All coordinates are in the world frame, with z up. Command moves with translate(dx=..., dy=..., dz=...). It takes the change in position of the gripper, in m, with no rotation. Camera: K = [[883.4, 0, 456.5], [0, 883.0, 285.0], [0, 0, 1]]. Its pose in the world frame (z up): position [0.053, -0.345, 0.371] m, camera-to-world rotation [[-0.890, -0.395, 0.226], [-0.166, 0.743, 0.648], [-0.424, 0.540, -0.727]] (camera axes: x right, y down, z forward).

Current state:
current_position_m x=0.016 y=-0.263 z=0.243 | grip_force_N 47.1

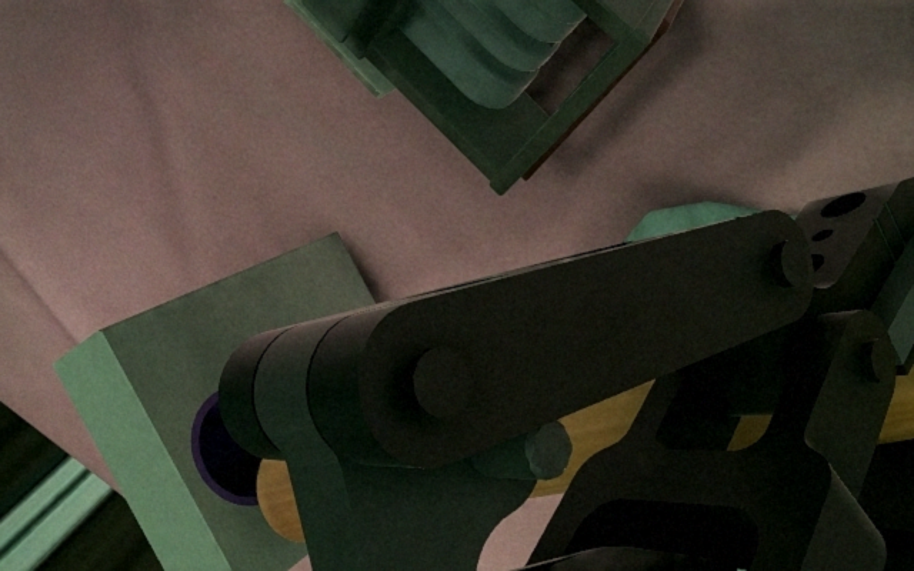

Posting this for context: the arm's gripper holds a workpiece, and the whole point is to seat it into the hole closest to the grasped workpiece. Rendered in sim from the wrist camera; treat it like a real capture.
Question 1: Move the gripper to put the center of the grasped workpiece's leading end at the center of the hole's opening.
translate(dx=0.020, dy=0.003, dz=-0.007)
